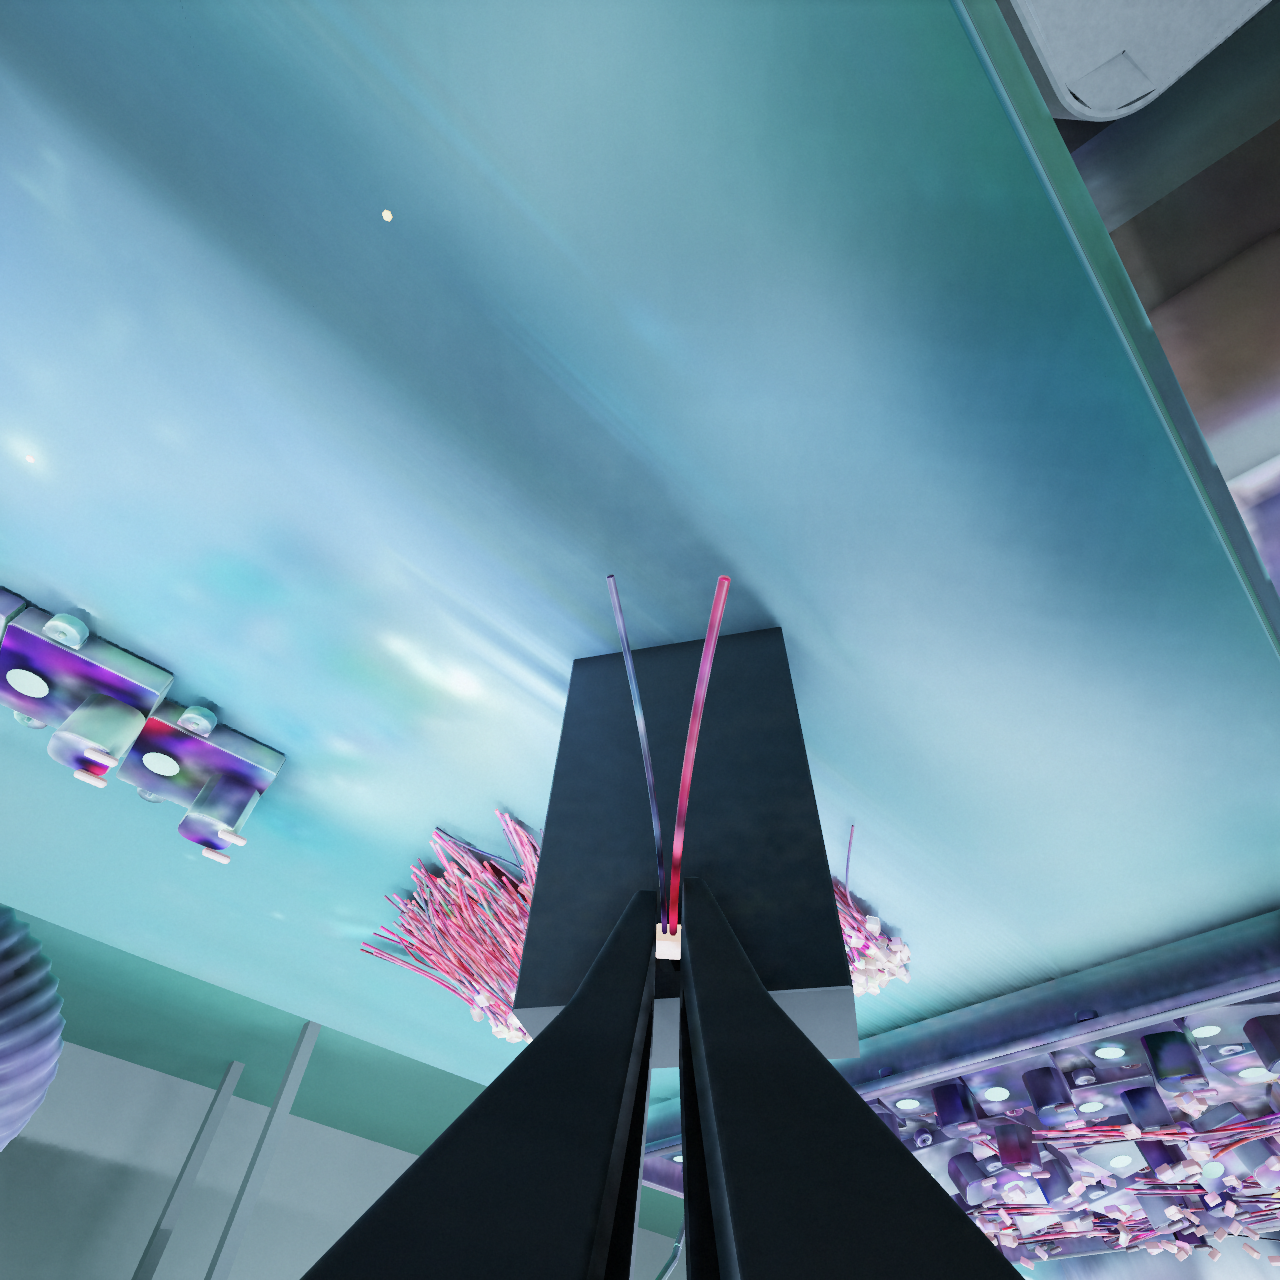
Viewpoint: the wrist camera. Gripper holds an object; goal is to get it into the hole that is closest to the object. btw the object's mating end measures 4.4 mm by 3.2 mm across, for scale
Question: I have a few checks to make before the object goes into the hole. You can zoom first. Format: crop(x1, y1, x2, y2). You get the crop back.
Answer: crop(550, 820, 760, 1030)
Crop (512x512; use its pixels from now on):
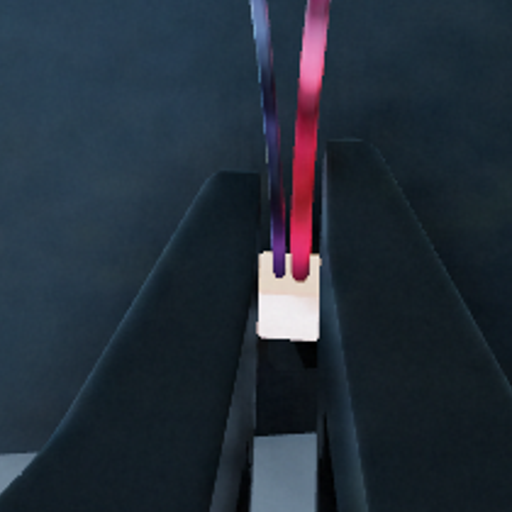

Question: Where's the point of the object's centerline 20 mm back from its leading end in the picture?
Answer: [292, 147]

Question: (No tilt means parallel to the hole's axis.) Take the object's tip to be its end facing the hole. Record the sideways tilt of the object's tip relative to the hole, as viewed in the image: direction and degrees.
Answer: Left, 12°

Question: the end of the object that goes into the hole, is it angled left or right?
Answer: left

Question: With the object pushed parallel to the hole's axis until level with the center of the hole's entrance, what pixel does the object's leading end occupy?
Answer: [293, 326]

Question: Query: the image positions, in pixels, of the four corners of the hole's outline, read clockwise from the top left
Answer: [269, 270], [387, 260], [392, 362], [267, 372]

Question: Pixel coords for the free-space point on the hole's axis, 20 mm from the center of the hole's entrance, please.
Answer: [265, 149]

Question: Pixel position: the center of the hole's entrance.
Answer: [328, 315]

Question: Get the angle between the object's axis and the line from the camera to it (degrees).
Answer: 28

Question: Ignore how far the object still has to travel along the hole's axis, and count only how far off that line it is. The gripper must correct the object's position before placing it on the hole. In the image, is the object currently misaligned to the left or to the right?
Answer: To the left

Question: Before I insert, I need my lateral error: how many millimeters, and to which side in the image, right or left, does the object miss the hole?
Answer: 2.5 mm, left

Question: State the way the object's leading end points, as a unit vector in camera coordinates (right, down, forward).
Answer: [0.02, 0.79, 0.61]

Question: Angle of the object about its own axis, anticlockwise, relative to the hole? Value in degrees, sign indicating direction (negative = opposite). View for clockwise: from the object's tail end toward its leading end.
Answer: -3

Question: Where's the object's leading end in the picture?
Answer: [289, 319]

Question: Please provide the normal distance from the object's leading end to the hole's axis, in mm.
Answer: 2.5
